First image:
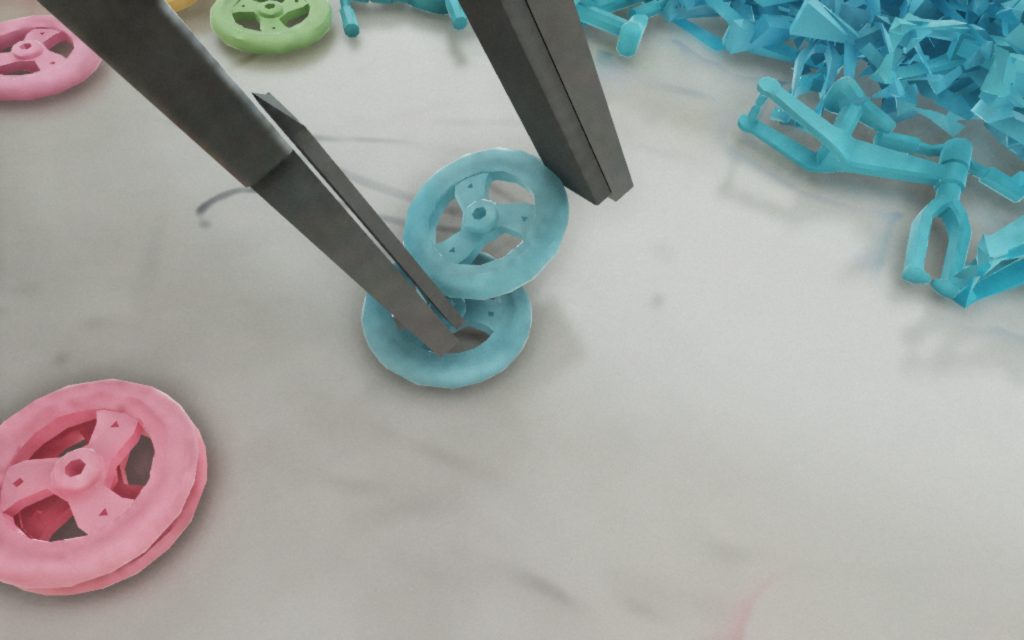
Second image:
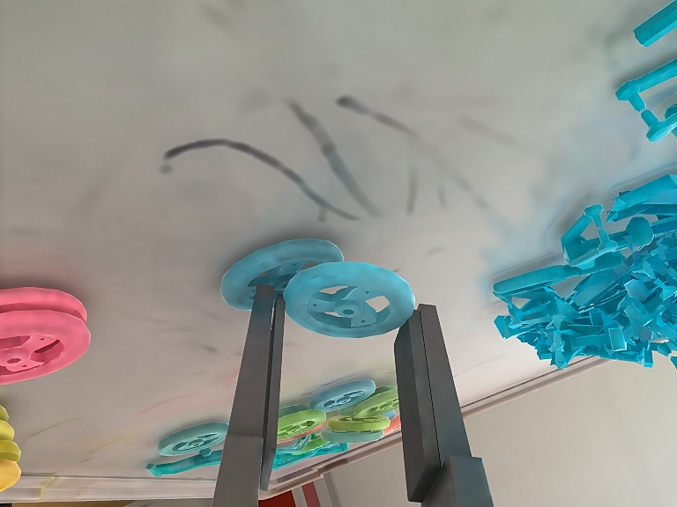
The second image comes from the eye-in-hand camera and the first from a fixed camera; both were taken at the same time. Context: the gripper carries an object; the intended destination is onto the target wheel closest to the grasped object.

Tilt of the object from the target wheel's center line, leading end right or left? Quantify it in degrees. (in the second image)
19° right
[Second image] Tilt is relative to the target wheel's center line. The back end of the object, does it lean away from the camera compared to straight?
No
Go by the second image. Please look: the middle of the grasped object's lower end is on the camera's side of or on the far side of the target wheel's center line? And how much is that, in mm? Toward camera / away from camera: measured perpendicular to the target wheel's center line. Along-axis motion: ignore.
1.2 mm to the camera's side
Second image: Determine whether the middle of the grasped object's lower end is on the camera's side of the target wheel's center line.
Yes
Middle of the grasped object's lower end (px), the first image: (488, 228)
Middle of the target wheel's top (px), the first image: (447, 304)
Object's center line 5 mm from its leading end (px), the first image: (479, 213)
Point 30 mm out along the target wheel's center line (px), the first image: (443, 176)
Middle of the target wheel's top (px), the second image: (285, 285)
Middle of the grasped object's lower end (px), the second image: (348, 293)
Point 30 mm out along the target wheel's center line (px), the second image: (323, 404)
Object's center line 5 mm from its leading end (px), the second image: (348, 312)
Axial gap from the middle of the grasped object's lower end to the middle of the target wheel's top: 7.5 mm
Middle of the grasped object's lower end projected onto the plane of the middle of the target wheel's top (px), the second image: (338, 265)
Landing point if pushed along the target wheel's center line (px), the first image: (487, 256)
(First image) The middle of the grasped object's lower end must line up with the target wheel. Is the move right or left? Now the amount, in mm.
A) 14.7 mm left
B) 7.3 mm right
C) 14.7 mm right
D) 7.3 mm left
D
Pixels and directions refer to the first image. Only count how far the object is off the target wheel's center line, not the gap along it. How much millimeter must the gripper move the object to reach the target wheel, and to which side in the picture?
7.3 mm to the left
